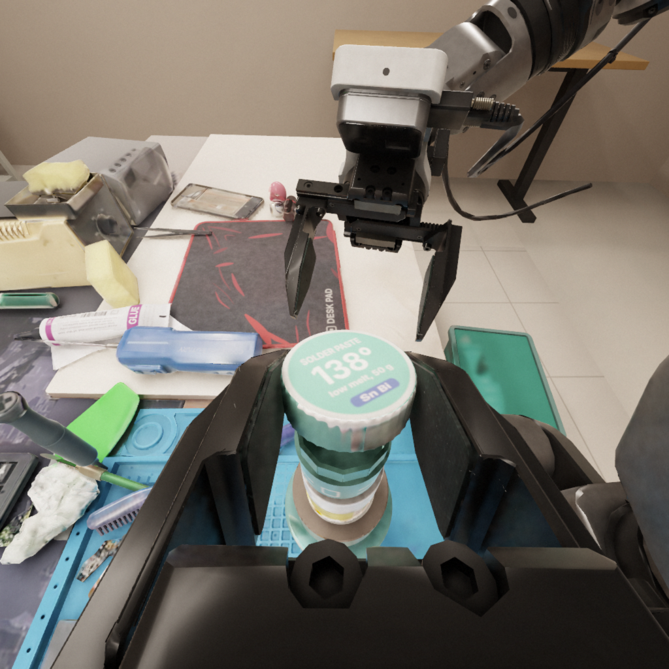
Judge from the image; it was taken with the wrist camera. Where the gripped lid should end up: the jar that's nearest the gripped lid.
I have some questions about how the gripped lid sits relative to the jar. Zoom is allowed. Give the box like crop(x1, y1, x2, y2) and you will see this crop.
crop(240, 290, 460, 510)
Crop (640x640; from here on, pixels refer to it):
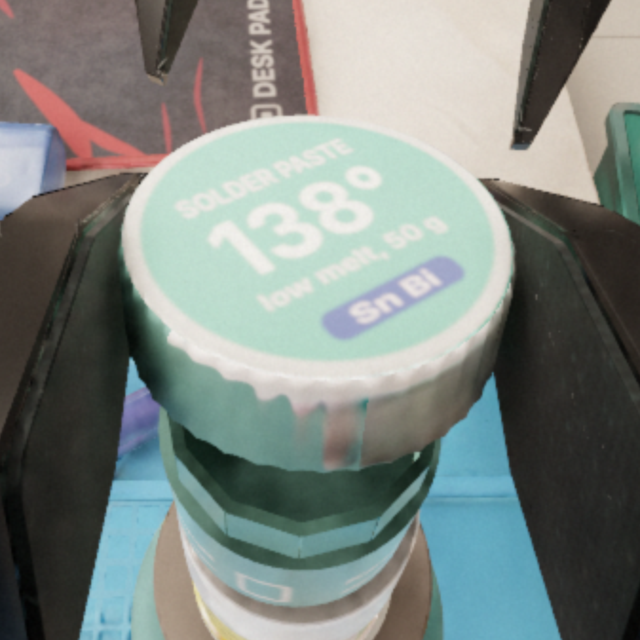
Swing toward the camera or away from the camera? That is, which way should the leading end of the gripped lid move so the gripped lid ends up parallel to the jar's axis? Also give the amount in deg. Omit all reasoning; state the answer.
away, 15°
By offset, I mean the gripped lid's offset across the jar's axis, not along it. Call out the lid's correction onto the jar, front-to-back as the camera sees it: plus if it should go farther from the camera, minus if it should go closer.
-1.7 mm
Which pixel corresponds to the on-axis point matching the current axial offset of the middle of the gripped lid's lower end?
(309, 326)
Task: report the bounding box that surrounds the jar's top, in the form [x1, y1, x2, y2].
[162, 265, 443, 537]
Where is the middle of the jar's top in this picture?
(303, 387)
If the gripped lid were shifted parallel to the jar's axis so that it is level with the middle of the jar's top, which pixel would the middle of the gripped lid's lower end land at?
(304, 374)
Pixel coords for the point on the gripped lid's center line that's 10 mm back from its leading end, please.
(316, 240)
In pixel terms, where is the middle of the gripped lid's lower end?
(310, 311)
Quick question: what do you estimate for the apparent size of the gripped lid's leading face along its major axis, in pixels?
371 px
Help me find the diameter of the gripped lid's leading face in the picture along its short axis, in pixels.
279 px
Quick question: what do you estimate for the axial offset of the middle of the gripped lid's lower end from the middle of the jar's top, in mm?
15.3 mm
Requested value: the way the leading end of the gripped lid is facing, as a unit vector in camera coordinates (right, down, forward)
[-0.03, 0.81, 0.58]
